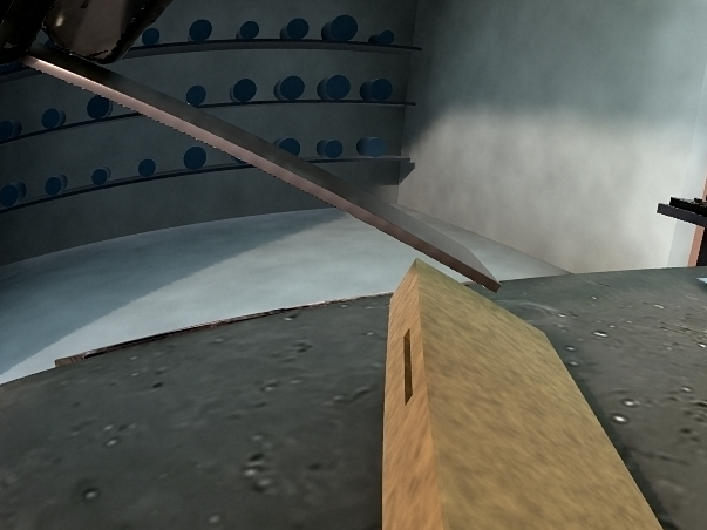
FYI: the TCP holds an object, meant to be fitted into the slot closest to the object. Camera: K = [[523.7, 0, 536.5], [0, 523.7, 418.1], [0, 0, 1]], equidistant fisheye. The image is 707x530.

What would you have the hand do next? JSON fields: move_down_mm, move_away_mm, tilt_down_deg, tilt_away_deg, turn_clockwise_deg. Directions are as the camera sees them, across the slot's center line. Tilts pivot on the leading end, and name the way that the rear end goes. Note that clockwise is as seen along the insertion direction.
{"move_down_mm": 16.4, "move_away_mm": 13.4, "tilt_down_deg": -2, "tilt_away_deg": 0, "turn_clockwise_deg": 4}
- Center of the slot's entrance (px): (407, 361)
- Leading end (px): (480, 267)
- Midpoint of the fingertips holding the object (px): (33, 53)
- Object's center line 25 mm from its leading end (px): (306, 173)
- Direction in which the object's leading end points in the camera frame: [0.79, 0.38, 0.48]
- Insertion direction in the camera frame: [0.78, 0.40, 0.48]
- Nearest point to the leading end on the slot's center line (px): (402, 359)
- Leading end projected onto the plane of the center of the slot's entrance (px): (485, 270)
